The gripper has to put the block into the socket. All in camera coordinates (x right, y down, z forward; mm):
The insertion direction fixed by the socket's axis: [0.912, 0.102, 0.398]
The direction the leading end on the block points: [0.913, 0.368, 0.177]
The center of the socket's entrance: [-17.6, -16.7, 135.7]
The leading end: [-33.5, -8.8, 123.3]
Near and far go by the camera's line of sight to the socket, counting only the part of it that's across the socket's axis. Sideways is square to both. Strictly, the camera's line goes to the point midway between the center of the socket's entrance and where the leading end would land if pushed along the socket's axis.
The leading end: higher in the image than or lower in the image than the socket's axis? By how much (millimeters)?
lower, 9 mm

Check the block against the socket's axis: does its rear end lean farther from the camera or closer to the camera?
farther

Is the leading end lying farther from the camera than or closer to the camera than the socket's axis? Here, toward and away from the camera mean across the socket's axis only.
closer

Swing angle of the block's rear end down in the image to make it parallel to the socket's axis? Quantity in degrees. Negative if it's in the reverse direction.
14.3
